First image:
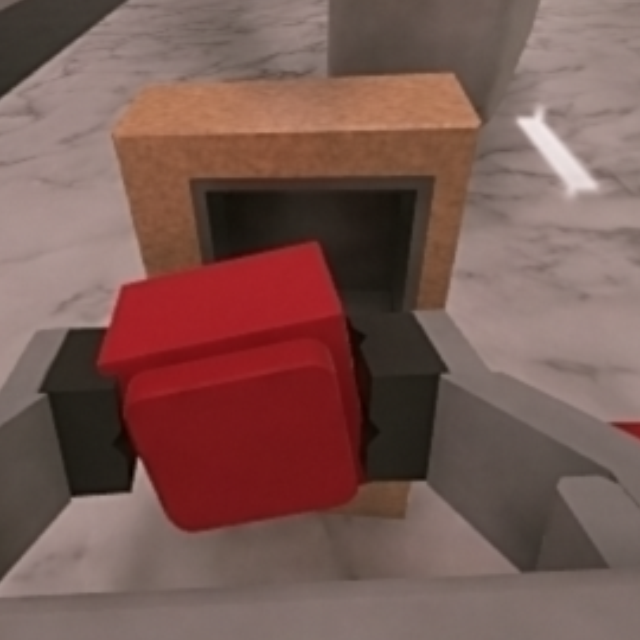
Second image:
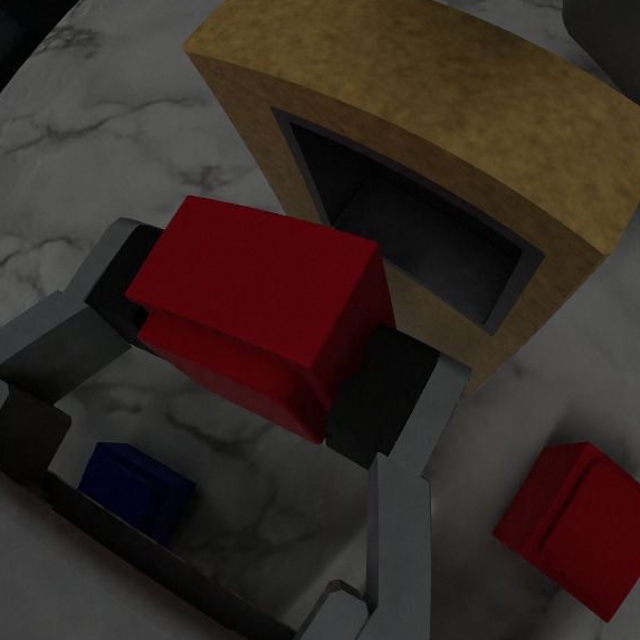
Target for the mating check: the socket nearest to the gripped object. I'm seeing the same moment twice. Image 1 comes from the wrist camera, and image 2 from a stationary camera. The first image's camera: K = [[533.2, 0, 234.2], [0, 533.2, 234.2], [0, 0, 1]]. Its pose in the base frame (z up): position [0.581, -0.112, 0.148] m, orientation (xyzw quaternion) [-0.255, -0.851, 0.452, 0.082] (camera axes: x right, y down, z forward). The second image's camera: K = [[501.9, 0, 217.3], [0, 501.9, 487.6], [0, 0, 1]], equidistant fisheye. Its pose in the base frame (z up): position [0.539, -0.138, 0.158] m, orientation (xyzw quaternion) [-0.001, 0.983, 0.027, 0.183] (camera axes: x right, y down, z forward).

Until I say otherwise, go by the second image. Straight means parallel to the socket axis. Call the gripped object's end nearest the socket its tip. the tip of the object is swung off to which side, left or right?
left

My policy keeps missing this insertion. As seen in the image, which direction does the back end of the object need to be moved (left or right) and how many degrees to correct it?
Left, 7 degrees

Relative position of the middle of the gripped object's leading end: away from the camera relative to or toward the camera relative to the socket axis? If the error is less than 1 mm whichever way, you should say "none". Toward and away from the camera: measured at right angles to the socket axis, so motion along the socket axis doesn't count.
away

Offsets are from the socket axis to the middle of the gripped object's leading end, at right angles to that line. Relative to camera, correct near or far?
Near

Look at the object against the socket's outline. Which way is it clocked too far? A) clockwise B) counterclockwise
B

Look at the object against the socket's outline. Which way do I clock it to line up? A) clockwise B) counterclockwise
A

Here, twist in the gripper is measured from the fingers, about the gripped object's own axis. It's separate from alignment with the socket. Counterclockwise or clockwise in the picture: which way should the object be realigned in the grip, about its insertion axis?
clockwise

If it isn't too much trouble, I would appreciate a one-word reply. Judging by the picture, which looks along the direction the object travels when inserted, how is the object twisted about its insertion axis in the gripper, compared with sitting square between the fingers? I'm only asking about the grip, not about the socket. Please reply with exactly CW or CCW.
CCW

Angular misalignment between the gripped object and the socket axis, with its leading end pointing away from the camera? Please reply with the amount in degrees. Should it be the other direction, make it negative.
12

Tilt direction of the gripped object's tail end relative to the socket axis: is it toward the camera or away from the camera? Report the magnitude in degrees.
12° toward
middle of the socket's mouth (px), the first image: (308, 271)
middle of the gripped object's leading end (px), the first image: (240, 341)
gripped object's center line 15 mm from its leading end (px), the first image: (244, 406)
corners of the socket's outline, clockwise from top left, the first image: (204, 190), (417, 188), (398, 340), (224, 334)
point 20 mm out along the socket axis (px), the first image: (305, 356)
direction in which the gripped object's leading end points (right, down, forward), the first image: [-0.03, -0.45, 0.89]
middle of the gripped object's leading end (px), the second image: (303, 269)
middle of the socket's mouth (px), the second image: (404, 231)
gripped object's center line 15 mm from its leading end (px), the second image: (260, 345)
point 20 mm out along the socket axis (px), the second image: (330, 332)
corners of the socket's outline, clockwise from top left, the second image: (288, 121), (524, 250), (483, 325), (330, 225)
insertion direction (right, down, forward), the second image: [0.57, -0.78, -0.26]
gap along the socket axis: 13.1 mm
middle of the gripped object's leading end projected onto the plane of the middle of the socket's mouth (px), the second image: (348, 210)
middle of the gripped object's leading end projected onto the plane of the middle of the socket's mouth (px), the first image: (249, 289)

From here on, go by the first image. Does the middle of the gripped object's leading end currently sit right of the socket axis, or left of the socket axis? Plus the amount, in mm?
10.6 mm left

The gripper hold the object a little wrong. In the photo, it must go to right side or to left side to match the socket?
Right side
